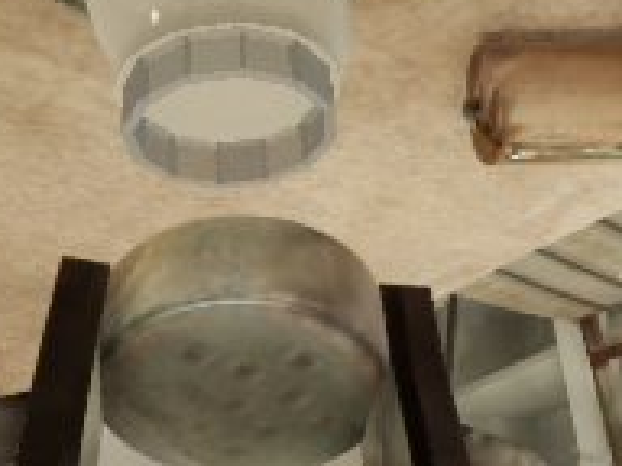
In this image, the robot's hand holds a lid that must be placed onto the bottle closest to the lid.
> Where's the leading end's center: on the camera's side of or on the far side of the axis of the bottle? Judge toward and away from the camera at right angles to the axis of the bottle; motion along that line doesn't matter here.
camera's side

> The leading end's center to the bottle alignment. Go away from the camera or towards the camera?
away

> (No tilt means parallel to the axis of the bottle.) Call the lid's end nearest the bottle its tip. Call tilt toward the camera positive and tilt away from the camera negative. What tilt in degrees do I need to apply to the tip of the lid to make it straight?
+22°

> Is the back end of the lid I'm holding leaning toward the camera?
Yes.

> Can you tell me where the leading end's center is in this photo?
(240, 316)

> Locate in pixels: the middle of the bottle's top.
(230, 135)

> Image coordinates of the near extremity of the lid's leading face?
(236, 207)

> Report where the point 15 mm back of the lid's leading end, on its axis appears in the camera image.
(240, 397)

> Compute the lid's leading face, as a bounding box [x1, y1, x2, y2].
[98, 210, 381, 403]

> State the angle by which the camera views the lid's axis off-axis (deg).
46 degrees

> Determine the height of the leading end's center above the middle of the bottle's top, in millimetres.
32.2 mm

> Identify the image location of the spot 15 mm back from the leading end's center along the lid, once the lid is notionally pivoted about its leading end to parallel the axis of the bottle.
(246, 416)

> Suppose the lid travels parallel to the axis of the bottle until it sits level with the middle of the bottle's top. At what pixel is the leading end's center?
(229, 130)

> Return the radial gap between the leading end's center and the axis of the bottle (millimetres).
1.6 mm
